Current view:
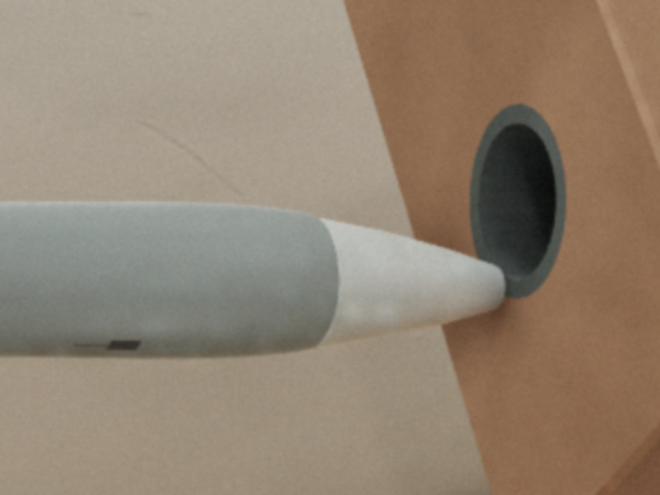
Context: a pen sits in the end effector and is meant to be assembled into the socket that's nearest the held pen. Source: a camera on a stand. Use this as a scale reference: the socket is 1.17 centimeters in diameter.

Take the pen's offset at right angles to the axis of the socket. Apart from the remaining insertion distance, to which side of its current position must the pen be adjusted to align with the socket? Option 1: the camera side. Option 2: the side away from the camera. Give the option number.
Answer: 1

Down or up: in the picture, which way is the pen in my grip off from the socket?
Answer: down

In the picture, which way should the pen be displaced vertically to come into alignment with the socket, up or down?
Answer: Up
